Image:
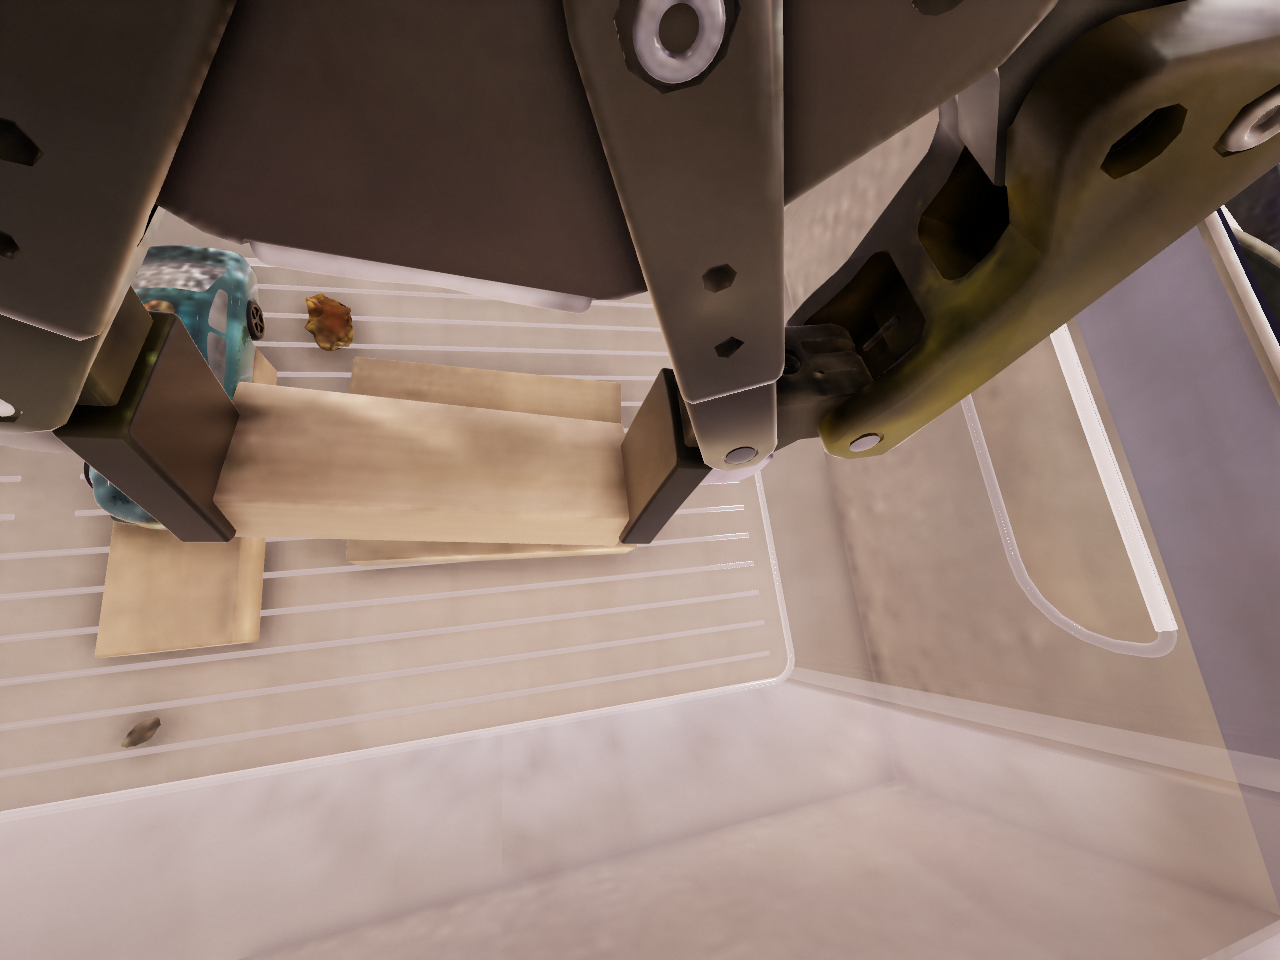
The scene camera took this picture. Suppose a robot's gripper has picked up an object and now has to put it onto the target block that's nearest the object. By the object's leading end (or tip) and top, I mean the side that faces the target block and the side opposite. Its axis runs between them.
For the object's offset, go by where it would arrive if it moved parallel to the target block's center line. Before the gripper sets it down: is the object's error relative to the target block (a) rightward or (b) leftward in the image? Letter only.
b
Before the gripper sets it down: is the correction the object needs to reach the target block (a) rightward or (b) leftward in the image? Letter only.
a
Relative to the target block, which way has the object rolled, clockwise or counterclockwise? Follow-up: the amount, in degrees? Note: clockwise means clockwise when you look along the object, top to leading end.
clockwise, 1.8°
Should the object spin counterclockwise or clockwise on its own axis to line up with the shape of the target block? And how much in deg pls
counterclockwise, 1.8°
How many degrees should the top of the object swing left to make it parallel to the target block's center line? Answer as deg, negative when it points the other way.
5.5
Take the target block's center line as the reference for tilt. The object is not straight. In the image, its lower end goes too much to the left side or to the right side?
left
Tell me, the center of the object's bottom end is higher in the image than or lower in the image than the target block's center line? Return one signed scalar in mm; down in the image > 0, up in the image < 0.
1.4
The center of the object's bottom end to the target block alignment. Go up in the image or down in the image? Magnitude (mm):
up, 1.4 mm
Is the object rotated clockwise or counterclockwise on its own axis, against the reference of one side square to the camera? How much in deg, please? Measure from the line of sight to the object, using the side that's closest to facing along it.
clockwise, 0.9°
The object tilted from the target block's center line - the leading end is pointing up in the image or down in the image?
down
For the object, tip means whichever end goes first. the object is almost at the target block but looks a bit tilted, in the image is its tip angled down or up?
its tip is angled down.
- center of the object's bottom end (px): (448, 490)
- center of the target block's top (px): (501, 509)
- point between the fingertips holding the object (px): (448, 516)
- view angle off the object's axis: 29.1°
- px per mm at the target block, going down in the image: 3.6
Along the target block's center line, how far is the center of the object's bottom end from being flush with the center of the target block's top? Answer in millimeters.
Unclear from nearly end-on: roughly 23 to 38 mm. A side view would settle it.
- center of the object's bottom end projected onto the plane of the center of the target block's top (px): (458, 512)
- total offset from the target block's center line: 11.2 mm
